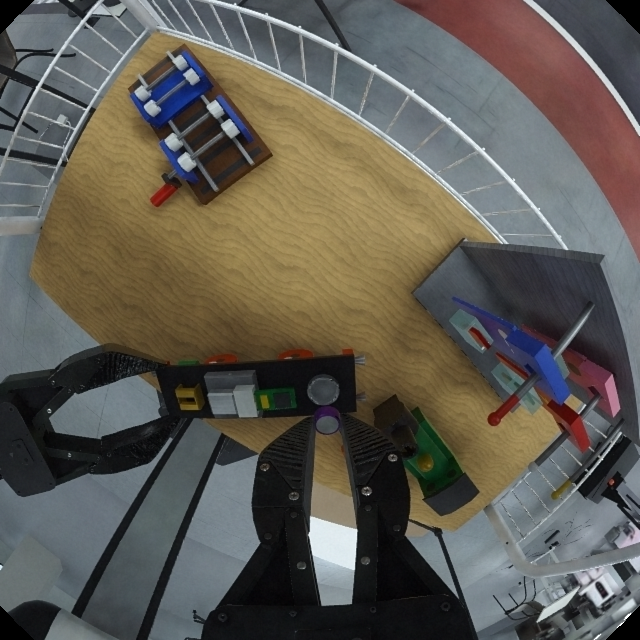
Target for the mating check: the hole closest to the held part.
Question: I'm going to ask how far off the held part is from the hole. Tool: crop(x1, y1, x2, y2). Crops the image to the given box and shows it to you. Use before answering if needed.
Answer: crop(280, 340, 380, 440)
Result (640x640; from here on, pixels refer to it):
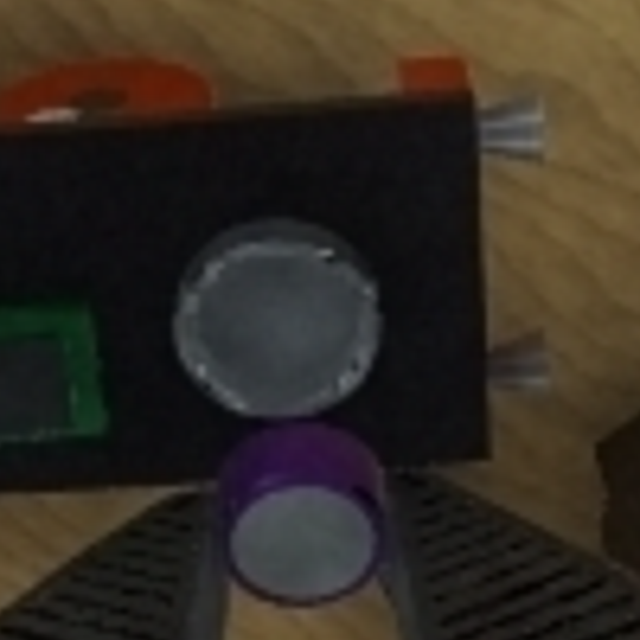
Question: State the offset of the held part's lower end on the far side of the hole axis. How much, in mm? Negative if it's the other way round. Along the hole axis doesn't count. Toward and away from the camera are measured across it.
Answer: +10.8
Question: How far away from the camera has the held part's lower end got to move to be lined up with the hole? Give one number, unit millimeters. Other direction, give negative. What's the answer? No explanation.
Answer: -10.8
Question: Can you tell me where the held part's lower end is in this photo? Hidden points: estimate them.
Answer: [300, 488]
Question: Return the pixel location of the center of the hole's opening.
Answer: [278, 332]
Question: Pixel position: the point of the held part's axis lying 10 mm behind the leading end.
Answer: [303, 544]
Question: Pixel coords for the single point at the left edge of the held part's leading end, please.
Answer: [216, 492]
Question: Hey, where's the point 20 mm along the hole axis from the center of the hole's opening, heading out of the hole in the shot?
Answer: [282, 426]
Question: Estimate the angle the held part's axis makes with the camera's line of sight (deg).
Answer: 35 degrees
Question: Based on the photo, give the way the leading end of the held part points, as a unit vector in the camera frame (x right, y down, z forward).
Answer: [-0.01, -0.29, 0.96]
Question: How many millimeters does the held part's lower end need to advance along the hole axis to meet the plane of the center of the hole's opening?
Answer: 15.7 mm
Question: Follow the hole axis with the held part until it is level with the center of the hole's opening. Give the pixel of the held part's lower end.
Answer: [296, 413]
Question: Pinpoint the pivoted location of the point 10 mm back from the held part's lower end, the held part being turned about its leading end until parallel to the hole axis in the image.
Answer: [303, 542]
